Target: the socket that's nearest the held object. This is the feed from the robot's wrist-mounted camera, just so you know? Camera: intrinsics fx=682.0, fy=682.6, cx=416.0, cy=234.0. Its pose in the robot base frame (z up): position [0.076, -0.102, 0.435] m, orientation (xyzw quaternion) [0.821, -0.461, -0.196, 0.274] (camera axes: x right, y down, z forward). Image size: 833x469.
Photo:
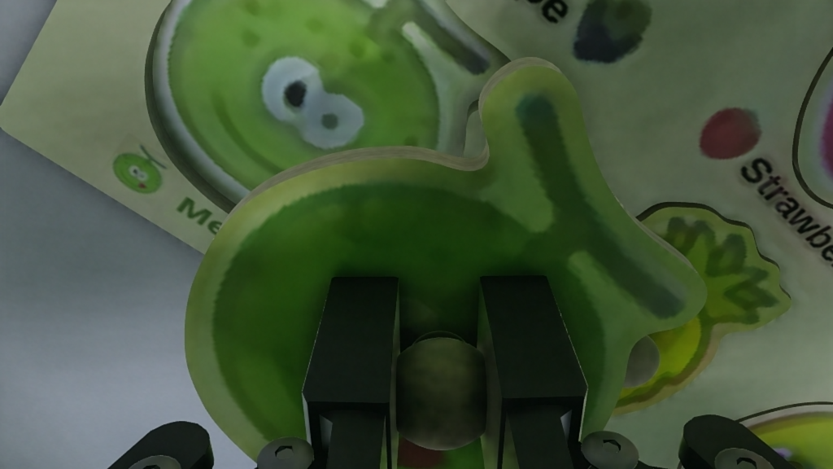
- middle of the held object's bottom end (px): (440, 312)

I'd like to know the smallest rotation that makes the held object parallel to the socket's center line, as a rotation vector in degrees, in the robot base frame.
[3, -13, 0]

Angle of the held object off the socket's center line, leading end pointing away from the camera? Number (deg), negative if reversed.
12.8

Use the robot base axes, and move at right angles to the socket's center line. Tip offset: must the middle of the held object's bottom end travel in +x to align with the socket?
no
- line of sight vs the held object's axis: 33.5°
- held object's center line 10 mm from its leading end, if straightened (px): (436, 377)

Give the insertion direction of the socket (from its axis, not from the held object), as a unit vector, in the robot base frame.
[0.00, 0.00, -1.00]

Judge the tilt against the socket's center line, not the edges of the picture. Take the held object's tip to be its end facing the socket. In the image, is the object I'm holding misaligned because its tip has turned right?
No

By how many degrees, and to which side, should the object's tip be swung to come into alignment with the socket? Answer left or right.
1.6 degrees, right
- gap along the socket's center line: 41 mm

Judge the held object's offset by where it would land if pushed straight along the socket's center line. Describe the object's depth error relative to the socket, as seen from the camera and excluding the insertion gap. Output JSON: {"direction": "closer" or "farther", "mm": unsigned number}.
{"direction": "farther", "mm": 2}
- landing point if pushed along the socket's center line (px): (450, 135)
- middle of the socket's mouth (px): (327, 100)
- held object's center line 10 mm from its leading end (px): (443, 363)

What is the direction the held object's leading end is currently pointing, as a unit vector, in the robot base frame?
[-0.22, -0.05, -0.97]

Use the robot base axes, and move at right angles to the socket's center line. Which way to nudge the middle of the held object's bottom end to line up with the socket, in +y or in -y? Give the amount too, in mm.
21 mm +y
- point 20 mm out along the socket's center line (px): (303, 168)
